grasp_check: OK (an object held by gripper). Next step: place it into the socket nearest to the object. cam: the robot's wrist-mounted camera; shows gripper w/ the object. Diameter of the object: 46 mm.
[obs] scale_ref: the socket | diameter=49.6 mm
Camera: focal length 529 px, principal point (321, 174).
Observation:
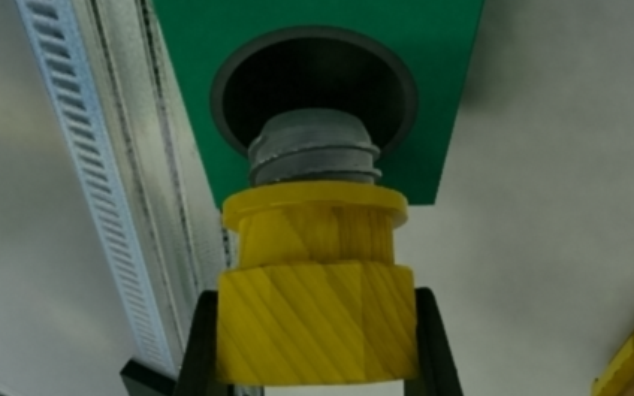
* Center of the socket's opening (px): (314, 112)
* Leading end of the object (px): (313, 128)
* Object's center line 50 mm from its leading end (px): (317, 323)
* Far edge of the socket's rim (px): (313, 170)
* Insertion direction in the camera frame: [0.00, -0.78, 0.63]
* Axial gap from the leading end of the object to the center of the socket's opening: 5.9 mm
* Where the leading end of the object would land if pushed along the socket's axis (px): (313, 112)
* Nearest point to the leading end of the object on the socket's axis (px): (314, 128)
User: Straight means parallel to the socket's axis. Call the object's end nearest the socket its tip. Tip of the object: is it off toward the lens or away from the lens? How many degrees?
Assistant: Toward the lens, 22°
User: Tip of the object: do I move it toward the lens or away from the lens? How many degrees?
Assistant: Away from the lens, 22°
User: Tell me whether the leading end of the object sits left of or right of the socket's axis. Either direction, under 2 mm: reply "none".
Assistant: none
